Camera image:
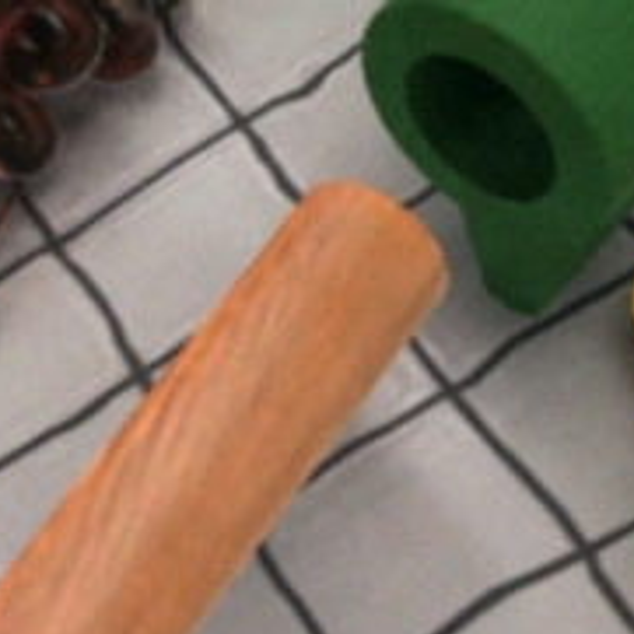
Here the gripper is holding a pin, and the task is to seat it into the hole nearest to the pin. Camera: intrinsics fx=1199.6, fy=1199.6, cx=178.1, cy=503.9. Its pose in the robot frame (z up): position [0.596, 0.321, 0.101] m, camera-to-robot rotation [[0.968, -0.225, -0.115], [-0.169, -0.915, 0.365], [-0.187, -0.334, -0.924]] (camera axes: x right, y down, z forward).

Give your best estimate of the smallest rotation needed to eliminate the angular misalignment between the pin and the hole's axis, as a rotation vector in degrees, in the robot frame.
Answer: [3, -4, -7]
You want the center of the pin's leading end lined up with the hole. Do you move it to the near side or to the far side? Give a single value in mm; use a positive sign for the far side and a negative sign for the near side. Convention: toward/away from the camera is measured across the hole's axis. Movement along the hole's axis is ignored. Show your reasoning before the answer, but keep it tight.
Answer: Leading end at [376, 241], hole at [478, 130]
Gap along the axis ≈ 24.6 mm
Pushed straight in, it lands at [478, 130]
Its miss has a component of 0.3 px to the near side
Scale that way ≈ 3.34 px/mm
Offset = 0.3 / 3.34 = 0.1 mm
=> 0.1
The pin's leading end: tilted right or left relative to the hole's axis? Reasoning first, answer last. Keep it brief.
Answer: Leading end at [376, 241]
50 mm back along its center line: [187, 489]
If it were straight, that would be at [159, 477]
The difference has a component of 27.7 px right
At about 6.85 px/mm, that's 27.7 / 6.85 = 4.0 mm
Its rear end leans asin(4.0 / 50) = 5° that way, so its leading end points left
=> Left
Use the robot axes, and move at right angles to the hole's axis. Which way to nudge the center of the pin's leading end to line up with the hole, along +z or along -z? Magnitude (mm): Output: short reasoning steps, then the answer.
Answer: Move right ≈ 0.0 mm, along [0.56, -0.73, -0.39]
Move to the far side ≈ 0.1 mm, along [-0.23, 0.31, -0.92]
z: 0.0 × -0.39 + 0.1 × -0.92 = -0.1 mm
=> -z, 0.1 mm
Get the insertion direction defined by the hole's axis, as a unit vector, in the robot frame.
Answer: [0.80, 0.60, 0.00]
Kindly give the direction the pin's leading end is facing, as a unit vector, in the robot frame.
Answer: [0.71, 0.70, -0.10]
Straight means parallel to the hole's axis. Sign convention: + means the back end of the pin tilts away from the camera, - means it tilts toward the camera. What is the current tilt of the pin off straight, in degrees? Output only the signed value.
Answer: -8
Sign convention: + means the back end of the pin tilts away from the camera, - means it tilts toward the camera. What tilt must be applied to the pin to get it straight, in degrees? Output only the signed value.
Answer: +8
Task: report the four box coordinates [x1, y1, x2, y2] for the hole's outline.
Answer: [404, 54, 556, 201]
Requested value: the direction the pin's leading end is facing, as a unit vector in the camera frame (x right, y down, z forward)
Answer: [0.59, -0.77, 0.26]
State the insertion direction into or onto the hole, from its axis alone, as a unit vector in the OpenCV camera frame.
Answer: [0.67, -0.73, 0.13]
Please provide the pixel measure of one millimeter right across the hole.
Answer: 6.4
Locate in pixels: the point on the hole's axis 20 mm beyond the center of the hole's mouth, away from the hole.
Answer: [395, 220]
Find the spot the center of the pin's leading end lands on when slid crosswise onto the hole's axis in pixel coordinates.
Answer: [376, 241]
